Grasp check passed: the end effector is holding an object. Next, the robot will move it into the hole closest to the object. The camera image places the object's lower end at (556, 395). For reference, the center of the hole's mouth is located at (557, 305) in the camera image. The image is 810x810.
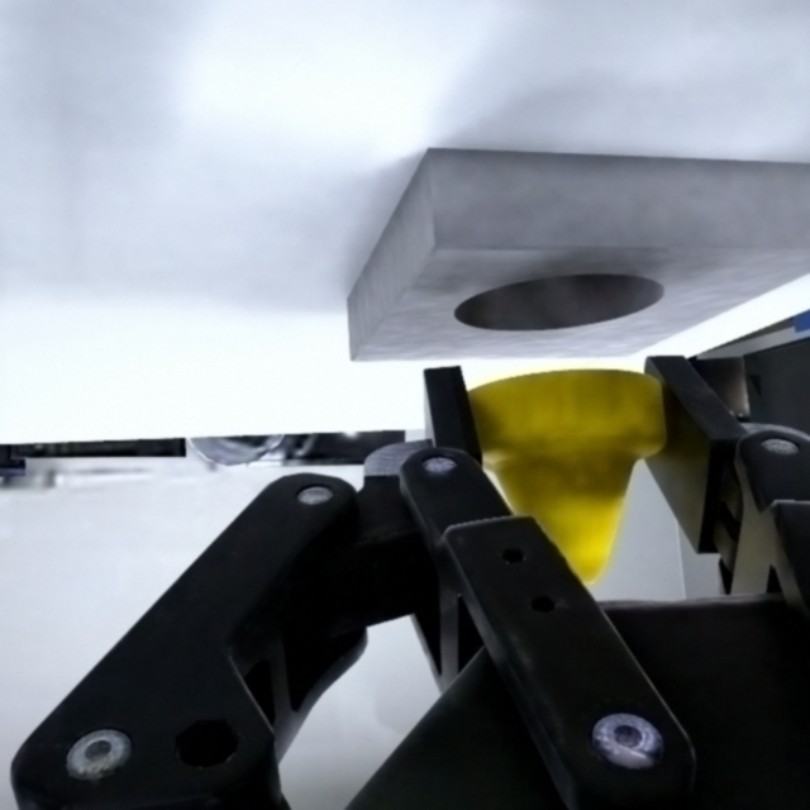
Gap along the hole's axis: 17 mm
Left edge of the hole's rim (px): (454, 317)
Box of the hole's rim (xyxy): [454, 273, 664, 331]

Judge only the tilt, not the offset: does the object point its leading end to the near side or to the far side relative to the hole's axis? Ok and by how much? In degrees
5 degrees to the far side
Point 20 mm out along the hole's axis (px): (566, 408)
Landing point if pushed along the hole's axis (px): (548, 307)
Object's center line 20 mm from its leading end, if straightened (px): (566, 500)
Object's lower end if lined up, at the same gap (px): (565, 394)
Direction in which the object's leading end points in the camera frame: [-0.05, -0.97, 0.23]
